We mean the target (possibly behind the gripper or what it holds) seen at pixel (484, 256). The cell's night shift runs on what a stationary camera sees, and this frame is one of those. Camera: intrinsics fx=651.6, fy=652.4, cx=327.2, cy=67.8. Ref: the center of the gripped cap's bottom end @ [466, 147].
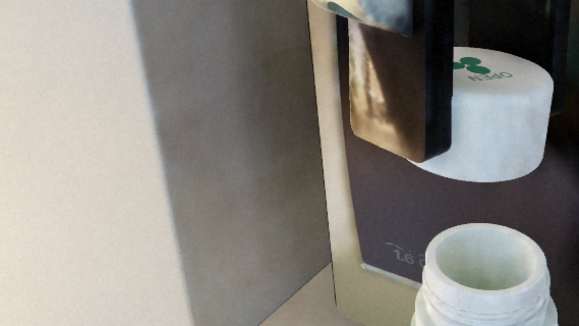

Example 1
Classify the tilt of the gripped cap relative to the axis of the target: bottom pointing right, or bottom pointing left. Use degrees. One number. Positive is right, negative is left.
-6
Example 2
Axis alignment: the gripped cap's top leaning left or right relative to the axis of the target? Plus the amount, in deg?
right, 6°
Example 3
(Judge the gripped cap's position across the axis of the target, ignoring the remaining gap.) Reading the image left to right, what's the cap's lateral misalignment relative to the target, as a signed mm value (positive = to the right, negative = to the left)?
-3.7 mm
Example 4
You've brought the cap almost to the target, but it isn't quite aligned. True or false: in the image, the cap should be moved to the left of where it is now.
False
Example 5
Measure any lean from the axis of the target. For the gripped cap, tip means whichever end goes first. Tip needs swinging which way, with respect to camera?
Away from the camera.
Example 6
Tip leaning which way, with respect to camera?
Toward the camera.
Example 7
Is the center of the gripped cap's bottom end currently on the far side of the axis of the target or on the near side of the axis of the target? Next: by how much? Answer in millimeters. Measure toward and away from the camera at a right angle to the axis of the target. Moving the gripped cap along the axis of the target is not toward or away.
far side, 4.1 mm
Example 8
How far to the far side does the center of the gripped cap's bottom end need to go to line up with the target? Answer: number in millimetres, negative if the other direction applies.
-4.1
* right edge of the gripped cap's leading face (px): [542, 157]
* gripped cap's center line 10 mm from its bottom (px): [471, 102]
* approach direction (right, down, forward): [0.08, 0.93, 0.35]
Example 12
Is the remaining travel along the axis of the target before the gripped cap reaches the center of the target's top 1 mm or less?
no
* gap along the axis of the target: 23.5 mm
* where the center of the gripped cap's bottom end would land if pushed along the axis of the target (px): [466, 243]
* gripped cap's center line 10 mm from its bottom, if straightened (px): [465, 103]
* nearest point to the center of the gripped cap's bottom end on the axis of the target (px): [485, 158]
